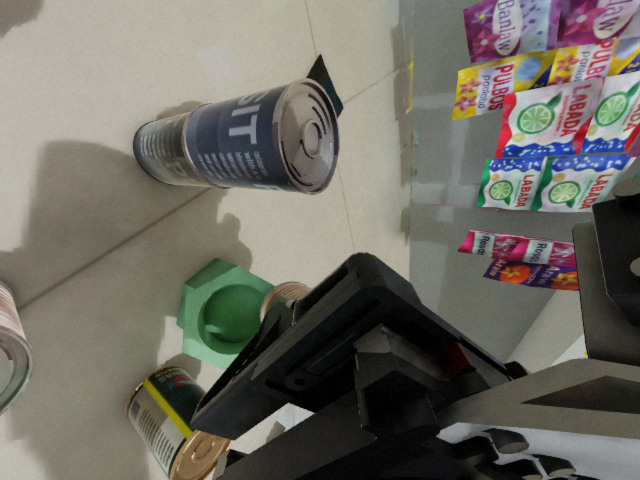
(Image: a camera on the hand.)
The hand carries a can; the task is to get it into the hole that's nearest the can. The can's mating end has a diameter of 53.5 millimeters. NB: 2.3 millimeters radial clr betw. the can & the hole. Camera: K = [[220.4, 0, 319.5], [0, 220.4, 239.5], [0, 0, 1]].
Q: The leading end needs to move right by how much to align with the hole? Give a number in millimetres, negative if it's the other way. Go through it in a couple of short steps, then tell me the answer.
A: Leading end at (290, 311), hole at (235, 318)
Gap along the axis ≈ 4.7 mm
Pushed straight in, it lands at (289, 310)
Its miss has a component of 53.2 px right
Scale that way ≈ 1.16 px/mm
Offset = 53.2 / 1.16 = 45.9 mm
Answer: -45.9

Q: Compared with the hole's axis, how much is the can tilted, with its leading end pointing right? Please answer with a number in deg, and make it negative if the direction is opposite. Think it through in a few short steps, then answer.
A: Leading end at (290, 311)
10 mm back along its center line: (293, 314)
If it were straight, that would be at (292, 313)
The difference has a component of 1.0 px right
At about 1.15 px/mm, that's 1.0 / 1.15 = 0.9 mm
Its back end leans asin(0.9 / 10) = 5° that way, so its leading end points left
Answer: -5

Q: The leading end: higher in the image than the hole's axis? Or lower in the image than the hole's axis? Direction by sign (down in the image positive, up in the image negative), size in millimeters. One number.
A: -3.9

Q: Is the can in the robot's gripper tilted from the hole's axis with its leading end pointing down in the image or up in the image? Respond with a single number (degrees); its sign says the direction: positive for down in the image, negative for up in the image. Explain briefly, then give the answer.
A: Leading end at (290, 311)
10 mm back along its center line: (293, 314)
If it were straight, that would be at (292, 313)
The difference has a component of 0.8 px down in the image
At about 1.2 px/mm, that's 0.8 / 1.2 = 0.7 mm
Its back end leans asin(0.7 / 10) = 4° that way, so its leading end points up in the image
Answer: -4
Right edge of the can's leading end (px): (317, 308)
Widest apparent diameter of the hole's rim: 76 px
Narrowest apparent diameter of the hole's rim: 67 px
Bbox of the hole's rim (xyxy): [197, 283, 270, 354]
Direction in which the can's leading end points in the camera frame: [-0.41, 0.05, 0.91]
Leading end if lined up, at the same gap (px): (235, 319)
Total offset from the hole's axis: 46.0 mm
